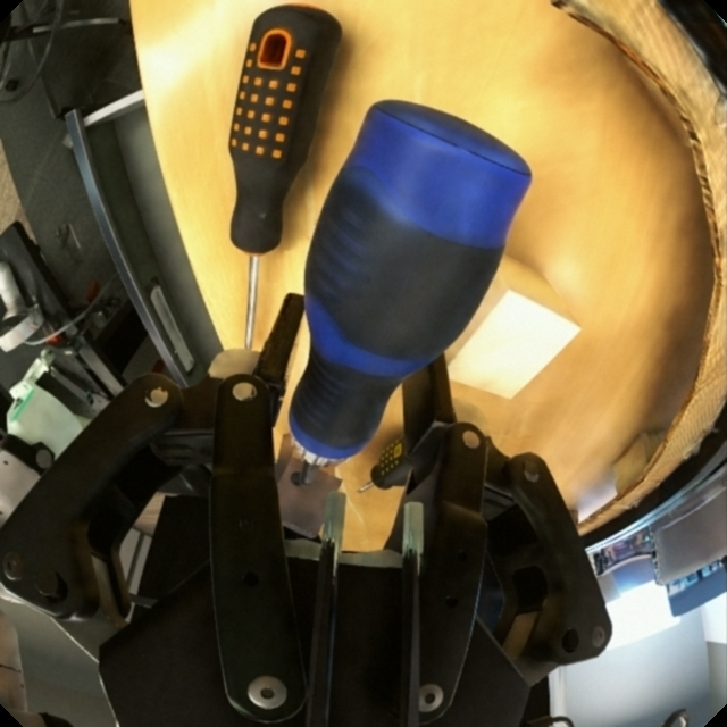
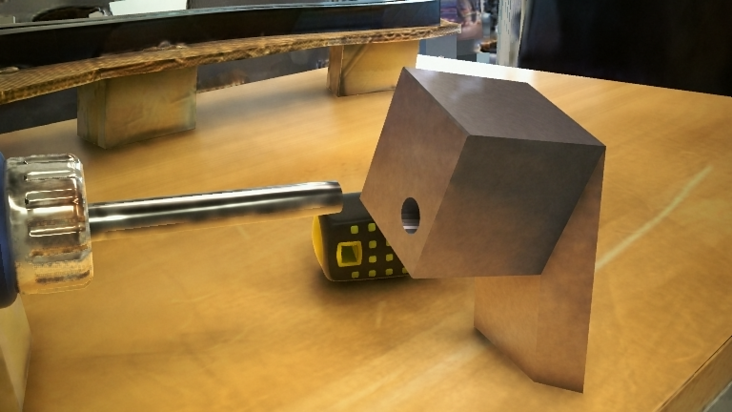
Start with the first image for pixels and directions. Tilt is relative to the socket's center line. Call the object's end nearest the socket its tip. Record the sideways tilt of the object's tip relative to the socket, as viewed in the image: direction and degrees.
Left, 3°

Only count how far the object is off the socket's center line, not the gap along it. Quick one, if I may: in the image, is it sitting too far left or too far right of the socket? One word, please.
right

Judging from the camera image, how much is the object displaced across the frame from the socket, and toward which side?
4.1 mm toward the right

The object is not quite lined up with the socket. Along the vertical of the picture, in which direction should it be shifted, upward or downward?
Upward

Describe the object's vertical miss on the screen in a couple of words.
Too far down

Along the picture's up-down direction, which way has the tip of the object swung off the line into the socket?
Downward

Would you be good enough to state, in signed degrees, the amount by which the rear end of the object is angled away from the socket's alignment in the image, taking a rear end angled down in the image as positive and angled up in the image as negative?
-7°

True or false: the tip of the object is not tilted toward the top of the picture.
True
